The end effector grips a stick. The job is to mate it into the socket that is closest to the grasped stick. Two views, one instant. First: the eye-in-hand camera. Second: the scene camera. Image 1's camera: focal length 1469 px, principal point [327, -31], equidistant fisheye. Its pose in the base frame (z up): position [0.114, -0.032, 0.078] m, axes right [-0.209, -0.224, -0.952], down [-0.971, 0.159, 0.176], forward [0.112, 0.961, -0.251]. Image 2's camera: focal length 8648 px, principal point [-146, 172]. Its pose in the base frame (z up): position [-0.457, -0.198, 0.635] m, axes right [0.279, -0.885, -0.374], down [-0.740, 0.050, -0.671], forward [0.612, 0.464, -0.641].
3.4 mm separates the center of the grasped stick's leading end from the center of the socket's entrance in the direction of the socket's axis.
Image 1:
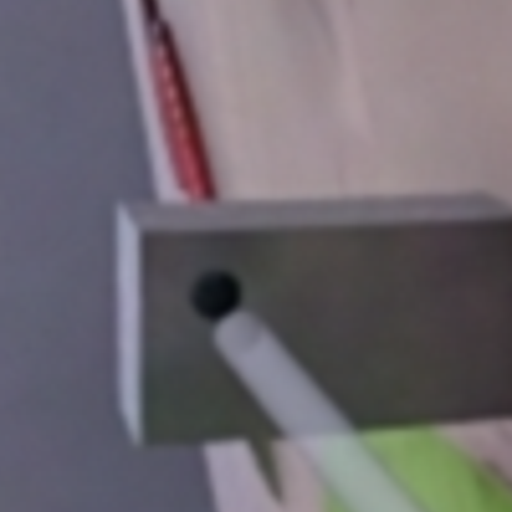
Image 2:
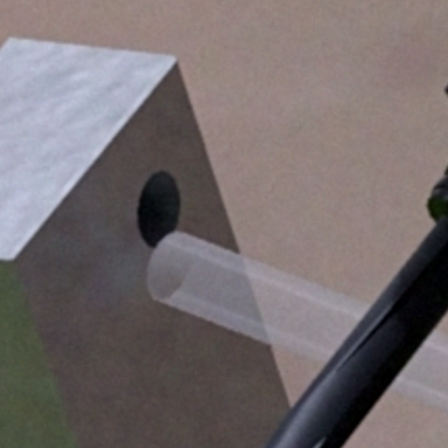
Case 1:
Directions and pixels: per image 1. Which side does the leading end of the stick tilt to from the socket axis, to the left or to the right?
Left

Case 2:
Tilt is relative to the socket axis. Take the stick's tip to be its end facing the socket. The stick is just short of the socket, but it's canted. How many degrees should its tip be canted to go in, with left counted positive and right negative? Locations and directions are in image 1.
-7°

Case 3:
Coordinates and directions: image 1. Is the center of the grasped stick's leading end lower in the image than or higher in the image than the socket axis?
Lower

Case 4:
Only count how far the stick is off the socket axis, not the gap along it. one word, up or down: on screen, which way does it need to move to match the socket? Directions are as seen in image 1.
up

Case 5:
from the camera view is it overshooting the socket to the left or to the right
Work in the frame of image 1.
to the right

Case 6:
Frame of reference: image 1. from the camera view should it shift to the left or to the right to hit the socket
to the left

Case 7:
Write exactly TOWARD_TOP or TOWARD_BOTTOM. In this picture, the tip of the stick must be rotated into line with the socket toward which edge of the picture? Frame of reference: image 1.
TOWARD_BOTTOM

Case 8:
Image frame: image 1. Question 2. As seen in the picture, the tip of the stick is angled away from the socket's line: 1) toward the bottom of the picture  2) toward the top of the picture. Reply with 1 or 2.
2
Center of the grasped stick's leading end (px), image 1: [239, 334]
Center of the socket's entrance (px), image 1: [216, 295]
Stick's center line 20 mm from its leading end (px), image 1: [287, 393]
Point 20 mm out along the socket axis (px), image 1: [243, 332]
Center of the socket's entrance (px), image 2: [158, 209]
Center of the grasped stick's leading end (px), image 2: [169, 266]
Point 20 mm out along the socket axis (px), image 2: [322, 229]
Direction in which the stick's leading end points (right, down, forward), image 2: [-0.75, -0.29, 0.59]
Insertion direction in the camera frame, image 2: [-0.81, -0.10, 0.58]
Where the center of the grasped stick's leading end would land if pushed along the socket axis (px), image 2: [141, 262]
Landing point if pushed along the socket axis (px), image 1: [234, 327]

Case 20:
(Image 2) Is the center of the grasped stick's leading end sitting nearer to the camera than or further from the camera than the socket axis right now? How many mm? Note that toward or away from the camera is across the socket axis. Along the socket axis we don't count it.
Nearer, 2 mm

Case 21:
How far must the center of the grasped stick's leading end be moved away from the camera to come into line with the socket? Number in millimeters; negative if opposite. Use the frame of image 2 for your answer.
+2
